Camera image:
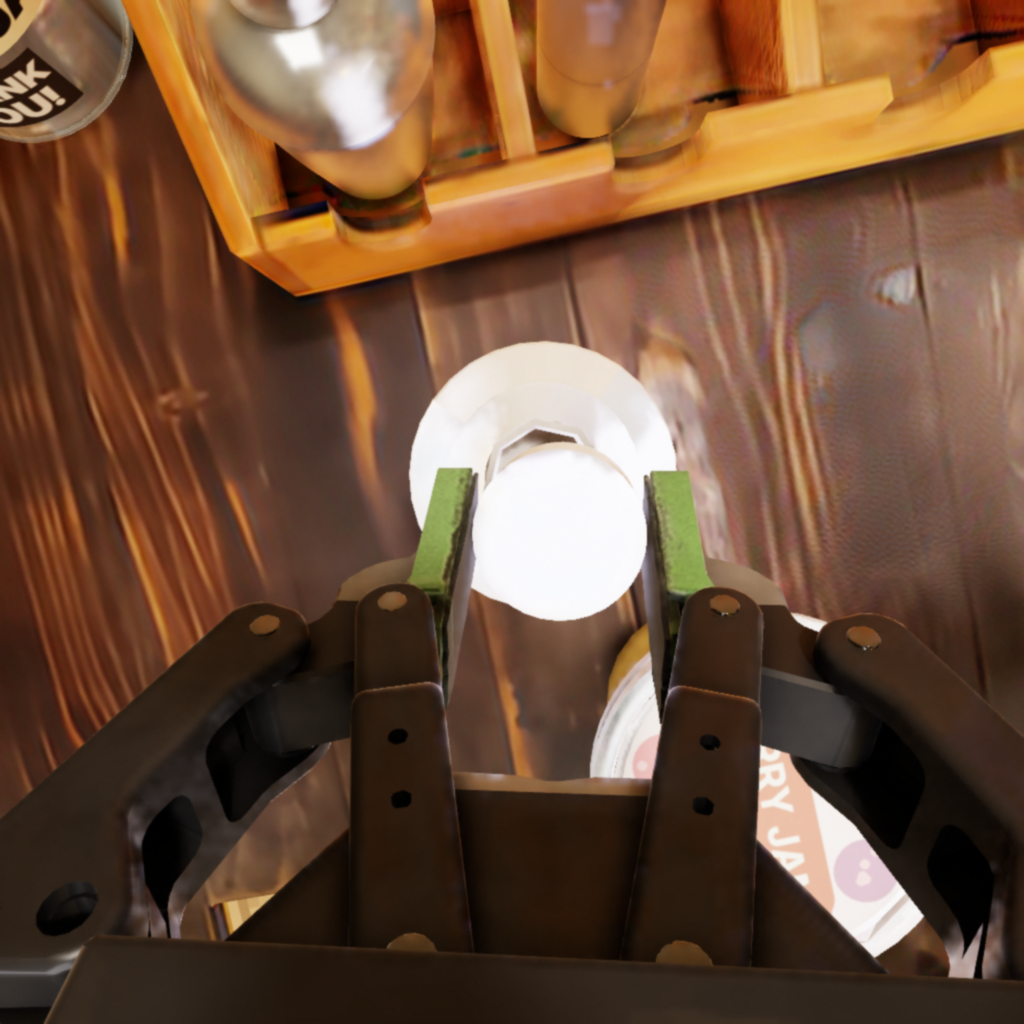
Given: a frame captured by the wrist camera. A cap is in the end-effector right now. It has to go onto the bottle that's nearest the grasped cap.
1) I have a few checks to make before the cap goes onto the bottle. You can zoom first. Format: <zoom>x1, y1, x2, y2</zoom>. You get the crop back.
<zoom>420, 330, 750, 660</zoom>
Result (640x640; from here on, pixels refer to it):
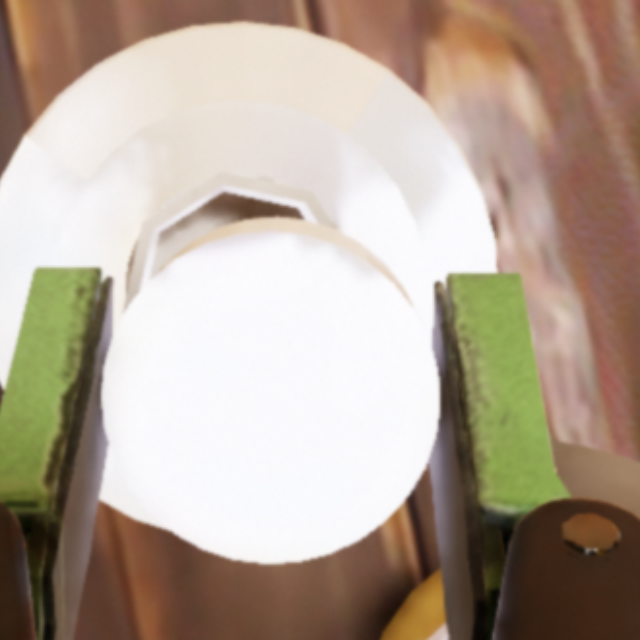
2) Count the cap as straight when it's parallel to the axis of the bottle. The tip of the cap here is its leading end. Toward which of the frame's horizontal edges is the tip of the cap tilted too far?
Toward the top edge
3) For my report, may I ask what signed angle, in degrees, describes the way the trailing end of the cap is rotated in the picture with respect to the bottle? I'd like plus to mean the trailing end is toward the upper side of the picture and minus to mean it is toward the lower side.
-6°
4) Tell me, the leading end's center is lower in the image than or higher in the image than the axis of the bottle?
lower
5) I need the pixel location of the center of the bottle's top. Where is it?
(241, 292)
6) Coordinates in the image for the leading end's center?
(274, 368)
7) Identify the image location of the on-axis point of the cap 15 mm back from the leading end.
(270, 393)
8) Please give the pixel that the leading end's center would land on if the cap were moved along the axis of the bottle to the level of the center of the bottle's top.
(272, 363)
